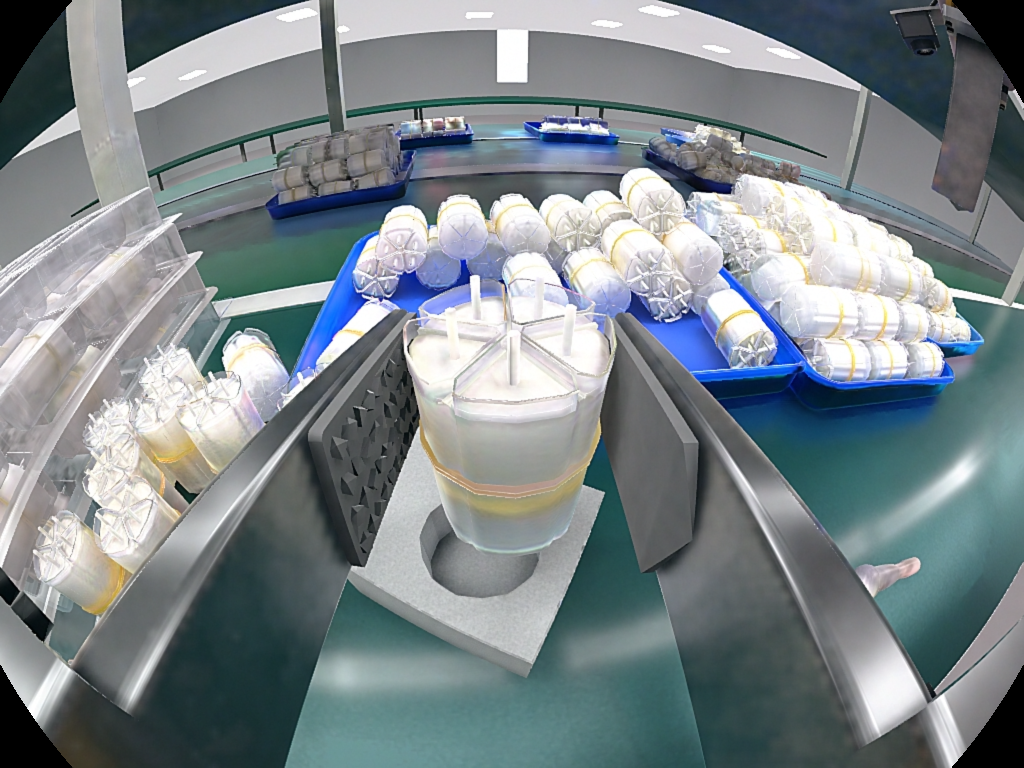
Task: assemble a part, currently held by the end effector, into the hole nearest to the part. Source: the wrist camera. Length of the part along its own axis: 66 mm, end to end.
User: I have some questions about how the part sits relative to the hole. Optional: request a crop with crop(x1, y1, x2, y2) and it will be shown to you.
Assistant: crop(180, 150, 690, 660)
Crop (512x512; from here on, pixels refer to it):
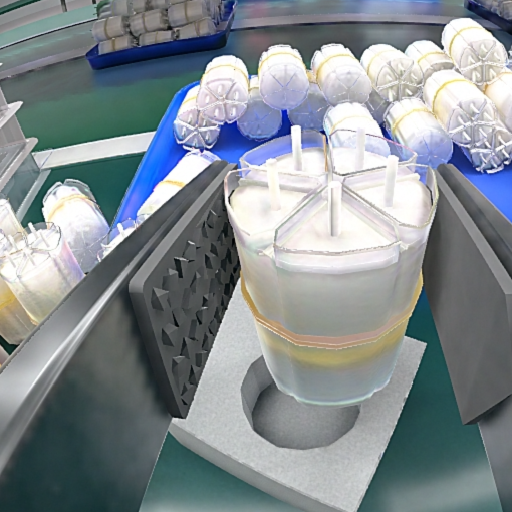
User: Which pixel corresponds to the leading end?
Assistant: (331, 351)
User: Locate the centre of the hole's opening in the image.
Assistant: (302, 392)
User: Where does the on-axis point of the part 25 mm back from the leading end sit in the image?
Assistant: (331, 296)
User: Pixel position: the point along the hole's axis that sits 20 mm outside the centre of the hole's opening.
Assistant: (298, 363)
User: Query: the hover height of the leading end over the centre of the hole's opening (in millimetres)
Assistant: 23.4
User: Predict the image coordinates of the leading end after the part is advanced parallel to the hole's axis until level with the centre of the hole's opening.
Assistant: (330, 386)
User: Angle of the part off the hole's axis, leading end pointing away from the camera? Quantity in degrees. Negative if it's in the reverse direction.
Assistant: -1
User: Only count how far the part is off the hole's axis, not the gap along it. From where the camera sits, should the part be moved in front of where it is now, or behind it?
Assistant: in front
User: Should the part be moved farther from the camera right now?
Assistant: No
